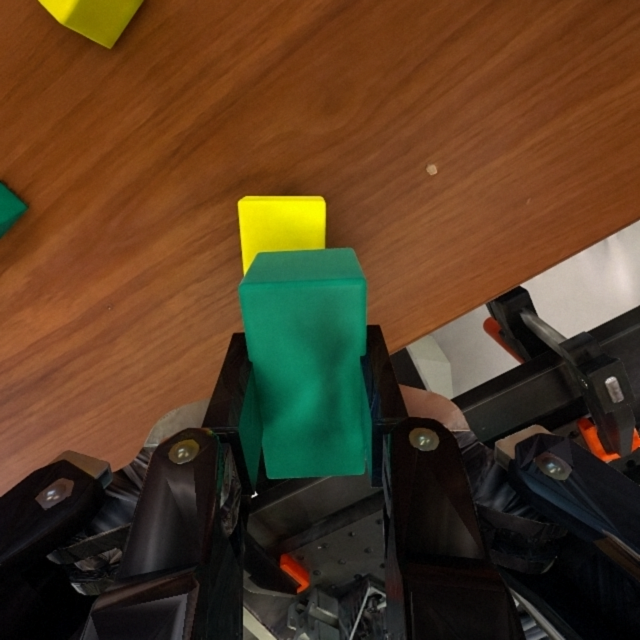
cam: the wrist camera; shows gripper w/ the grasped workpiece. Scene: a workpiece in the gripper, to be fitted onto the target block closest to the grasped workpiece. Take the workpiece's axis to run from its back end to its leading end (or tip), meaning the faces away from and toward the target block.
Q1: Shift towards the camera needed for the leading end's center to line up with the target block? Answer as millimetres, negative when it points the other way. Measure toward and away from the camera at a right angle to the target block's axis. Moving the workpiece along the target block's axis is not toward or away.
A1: -4.4
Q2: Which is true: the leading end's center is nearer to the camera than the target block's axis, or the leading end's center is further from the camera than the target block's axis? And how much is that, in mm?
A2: Nearer, 4.4 mm
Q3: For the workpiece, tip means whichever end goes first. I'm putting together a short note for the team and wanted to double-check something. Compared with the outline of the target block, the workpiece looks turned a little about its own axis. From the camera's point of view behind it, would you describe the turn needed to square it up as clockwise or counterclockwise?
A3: Clockwise
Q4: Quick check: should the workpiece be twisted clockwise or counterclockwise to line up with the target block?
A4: clockwise
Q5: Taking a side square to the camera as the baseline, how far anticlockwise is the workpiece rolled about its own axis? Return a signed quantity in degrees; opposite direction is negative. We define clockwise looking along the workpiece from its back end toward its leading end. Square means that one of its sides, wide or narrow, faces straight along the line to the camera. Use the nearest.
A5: 4
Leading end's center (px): (310, 339)
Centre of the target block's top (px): (285, 323)
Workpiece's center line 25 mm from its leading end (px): (310, 383)
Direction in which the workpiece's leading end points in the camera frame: [-0.02, -0.42, 0.91]
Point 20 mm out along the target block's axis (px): (282, 349)
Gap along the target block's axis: 19.0 mm
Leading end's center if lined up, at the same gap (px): (282, 348)
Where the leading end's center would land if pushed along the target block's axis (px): (310, 315)
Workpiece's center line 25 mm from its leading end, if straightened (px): (310, 383)
